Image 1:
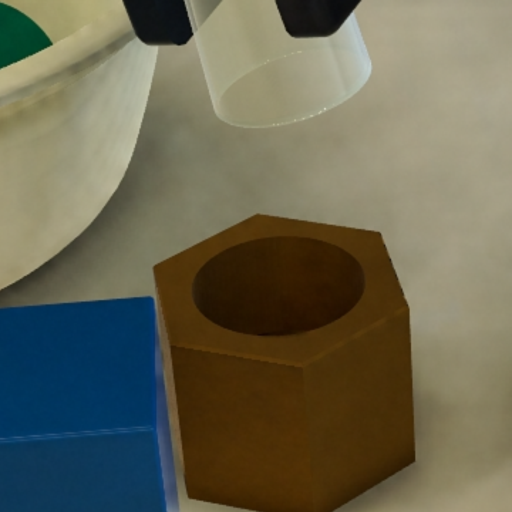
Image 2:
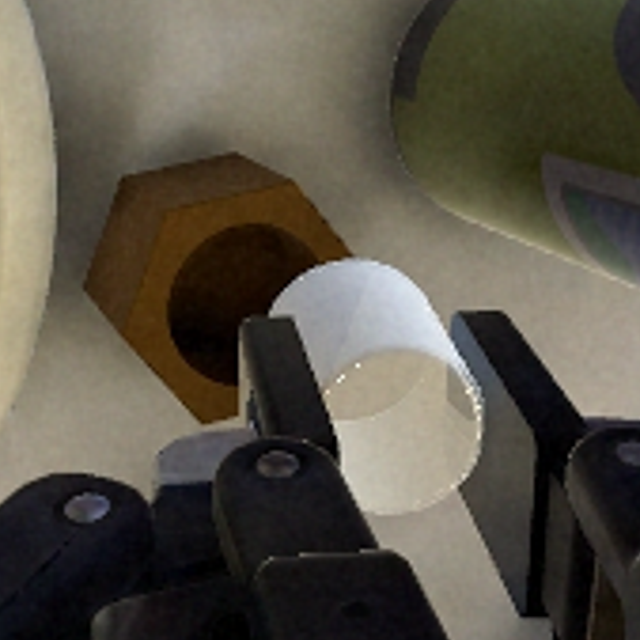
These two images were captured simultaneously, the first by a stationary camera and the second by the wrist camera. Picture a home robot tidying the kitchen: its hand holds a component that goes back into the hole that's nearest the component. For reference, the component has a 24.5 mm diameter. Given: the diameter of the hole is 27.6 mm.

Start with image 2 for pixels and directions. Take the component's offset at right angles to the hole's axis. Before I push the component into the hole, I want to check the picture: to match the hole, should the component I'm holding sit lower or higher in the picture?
lower

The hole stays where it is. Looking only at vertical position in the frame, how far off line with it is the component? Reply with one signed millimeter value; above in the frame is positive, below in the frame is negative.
+3.7 mm

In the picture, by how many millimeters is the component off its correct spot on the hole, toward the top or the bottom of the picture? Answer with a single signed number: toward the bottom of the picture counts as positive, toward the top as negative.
-3.7 mm

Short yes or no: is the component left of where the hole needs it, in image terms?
No

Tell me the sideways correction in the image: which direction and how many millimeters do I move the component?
Left, 3.0 mm

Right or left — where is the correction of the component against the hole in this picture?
Left

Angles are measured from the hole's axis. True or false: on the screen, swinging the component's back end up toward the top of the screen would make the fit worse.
False

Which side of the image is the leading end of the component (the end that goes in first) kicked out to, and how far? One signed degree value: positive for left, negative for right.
-13°

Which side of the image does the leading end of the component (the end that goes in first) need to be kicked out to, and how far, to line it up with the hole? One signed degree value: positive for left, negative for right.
13°

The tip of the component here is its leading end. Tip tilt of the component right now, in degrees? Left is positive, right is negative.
-13°
